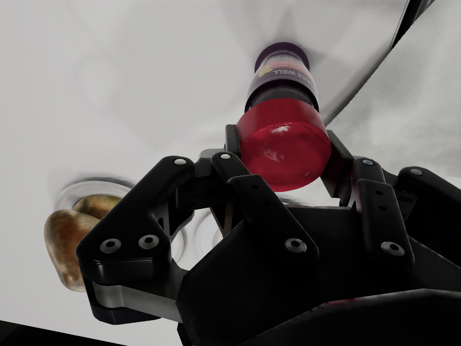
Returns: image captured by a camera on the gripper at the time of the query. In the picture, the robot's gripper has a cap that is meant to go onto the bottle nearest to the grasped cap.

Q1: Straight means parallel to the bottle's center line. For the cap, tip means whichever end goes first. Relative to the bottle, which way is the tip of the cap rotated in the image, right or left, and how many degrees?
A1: Left, 8 degrees
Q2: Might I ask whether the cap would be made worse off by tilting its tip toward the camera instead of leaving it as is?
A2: Yes
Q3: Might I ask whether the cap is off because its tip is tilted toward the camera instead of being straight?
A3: Yes
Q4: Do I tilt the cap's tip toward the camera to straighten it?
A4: No.
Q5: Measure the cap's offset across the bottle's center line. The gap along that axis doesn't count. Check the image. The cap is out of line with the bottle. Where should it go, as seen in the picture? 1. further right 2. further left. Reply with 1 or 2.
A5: 1
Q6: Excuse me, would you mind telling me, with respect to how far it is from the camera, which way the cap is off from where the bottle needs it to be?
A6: Too near the camera
